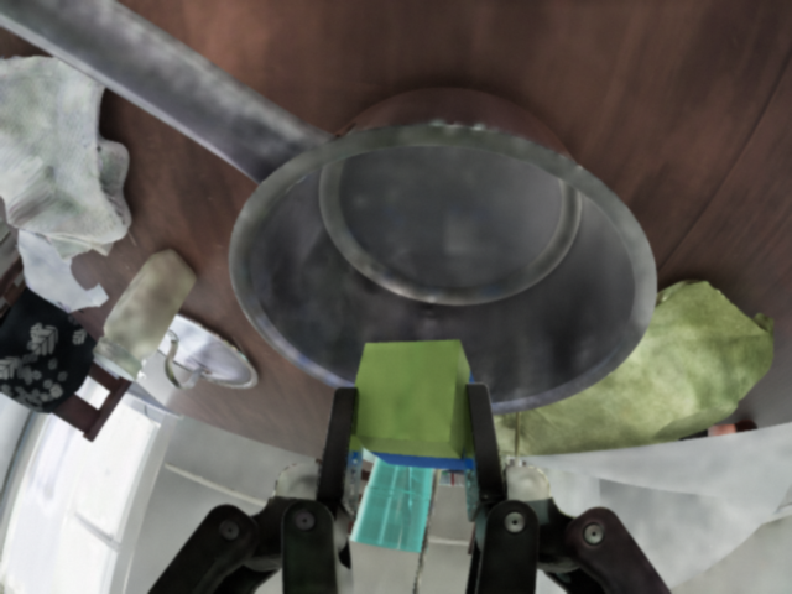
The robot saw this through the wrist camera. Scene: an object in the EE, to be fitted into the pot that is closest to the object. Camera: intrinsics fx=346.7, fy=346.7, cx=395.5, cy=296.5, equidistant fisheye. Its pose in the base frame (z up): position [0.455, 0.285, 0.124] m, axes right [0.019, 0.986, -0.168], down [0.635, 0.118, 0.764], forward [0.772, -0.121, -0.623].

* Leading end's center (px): (427, 370)
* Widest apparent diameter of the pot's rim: 408 px
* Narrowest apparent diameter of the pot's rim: 268 px
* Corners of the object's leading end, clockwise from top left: (365, 342), (460, 339), (478, 393), (403, 392)
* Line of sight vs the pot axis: 57 deg
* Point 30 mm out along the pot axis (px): (424, 418)
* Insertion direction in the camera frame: [0.17, -0.76, 0.62]
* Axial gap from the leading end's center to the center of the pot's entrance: 8.8 mm
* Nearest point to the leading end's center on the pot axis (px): (432, 360)
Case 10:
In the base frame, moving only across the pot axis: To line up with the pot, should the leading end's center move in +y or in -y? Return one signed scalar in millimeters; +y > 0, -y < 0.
1.3
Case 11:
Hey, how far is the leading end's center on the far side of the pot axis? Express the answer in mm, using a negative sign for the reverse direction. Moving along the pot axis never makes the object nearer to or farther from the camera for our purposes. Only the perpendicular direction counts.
8.1
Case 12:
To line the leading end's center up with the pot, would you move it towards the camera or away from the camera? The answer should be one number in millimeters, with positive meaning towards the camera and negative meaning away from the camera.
8.1
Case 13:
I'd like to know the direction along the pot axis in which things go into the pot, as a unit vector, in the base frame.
[0.00, 0.00, -1.00]
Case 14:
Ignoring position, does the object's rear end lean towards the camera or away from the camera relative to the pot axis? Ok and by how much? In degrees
1 deg away
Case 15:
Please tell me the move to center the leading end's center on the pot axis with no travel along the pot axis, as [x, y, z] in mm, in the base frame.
[-8.1, 1.3, 0.0]
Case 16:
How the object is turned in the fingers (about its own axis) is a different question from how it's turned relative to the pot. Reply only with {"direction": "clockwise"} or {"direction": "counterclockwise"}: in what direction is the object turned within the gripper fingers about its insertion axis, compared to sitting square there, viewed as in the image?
{"direction": "counterclockwise"}
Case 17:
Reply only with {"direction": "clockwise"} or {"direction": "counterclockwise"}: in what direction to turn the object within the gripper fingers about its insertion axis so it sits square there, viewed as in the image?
{"direction": "clockwise"}
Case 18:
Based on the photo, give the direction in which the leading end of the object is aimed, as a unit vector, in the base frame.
[-0.02, 0.01, -1.00]
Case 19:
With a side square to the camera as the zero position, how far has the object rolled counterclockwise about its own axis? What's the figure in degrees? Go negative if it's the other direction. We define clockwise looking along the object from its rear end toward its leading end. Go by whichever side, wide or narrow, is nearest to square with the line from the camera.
19
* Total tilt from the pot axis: 1 deg
